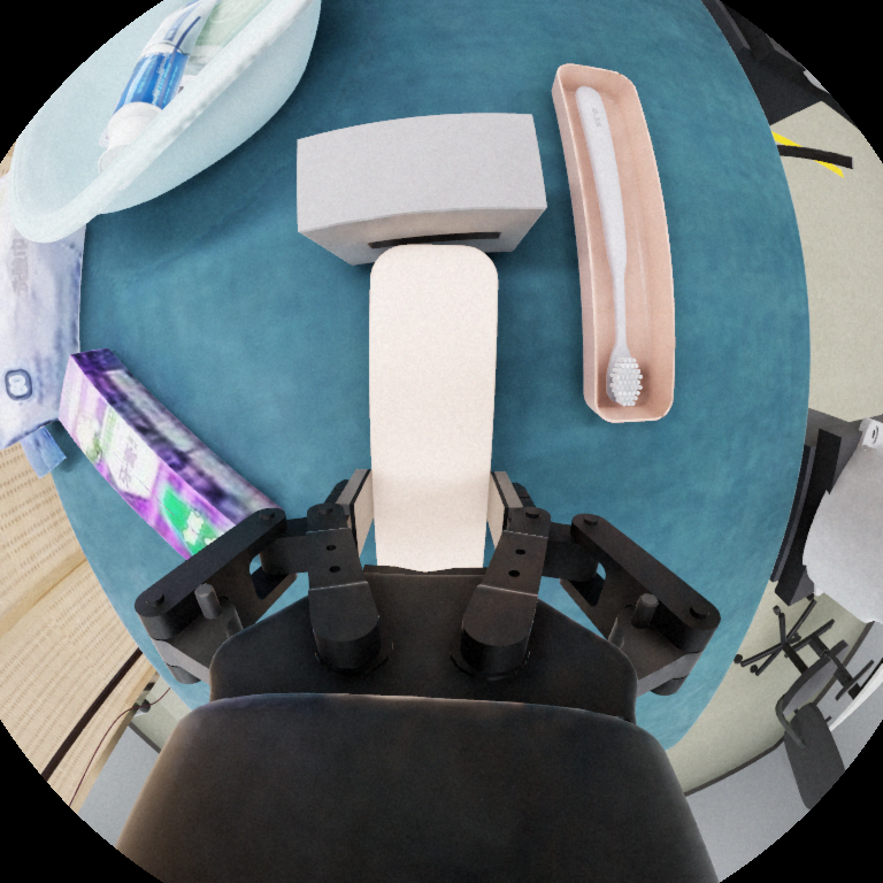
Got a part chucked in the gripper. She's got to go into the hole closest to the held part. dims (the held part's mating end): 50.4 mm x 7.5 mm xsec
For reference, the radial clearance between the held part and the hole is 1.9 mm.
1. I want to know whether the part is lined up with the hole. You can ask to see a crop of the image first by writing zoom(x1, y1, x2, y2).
zoom(170, 170, 690, 690)
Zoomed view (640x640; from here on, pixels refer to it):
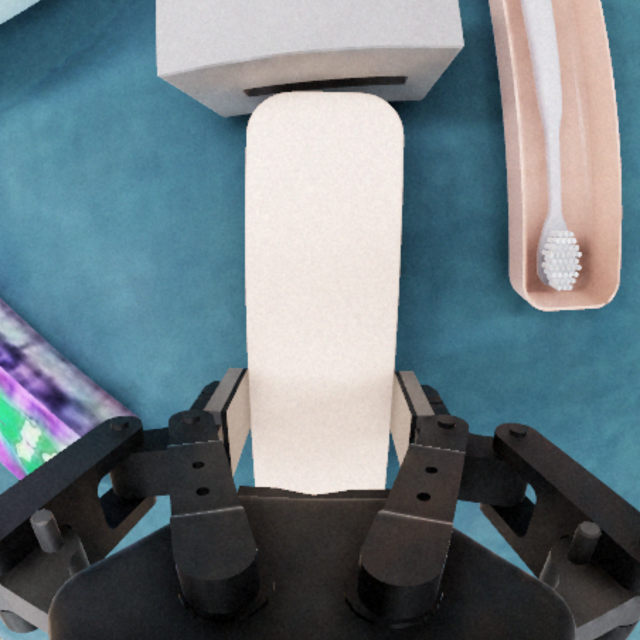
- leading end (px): [325, 93]
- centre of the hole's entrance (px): [325, 84]
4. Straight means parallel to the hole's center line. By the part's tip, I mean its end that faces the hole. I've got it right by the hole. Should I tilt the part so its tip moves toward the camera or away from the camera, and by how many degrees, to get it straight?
Tip toward the camera, 1.8°
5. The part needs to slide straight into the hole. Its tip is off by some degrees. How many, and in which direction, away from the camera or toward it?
1.8 degrees, away from the camera.
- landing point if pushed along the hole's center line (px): [324, 82]
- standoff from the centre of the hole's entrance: 4.2 mm
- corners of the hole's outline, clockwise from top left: [241, 89], [409, 75], [404, 84], [248, 97]
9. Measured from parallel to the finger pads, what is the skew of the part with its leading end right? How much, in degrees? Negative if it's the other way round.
-0.1
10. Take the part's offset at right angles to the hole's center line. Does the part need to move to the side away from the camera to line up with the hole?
Yes
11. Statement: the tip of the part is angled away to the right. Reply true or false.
true
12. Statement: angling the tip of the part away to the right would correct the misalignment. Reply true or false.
false
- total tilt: 5.7 degrees
